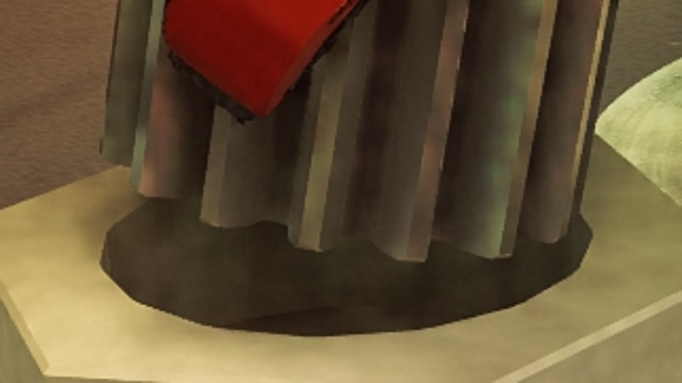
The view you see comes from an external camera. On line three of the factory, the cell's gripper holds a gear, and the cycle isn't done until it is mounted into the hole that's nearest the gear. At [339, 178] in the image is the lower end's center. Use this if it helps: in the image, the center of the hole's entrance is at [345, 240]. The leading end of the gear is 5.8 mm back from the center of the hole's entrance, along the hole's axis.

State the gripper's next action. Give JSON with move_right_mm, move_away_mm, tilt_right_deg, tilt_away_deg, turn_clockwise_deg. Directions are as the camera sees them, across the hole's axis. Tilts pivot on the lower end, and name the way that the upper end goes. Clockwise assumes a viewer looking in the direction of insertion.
{"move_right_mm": 0.3, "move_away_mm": 0.0, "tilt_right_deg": -11, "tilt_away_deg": -3, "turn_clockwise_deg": 0}
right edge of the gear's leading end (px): [577, 211]
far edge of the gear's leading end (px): [334, 110]
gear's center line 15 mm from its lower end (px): [365, 13]
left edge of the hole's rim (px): [99, 250]
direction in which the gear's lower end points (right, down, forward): [-0.15, 0.91, 0.38]
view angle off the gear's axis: 73°
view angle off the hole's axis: 69°
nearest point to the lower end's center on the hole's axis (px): [343, 178]
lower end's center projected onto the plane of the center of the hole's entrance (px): [341, 240]
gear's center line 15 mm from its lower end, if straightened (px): [332, 13]
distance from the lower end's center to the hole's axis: 0.3 mm
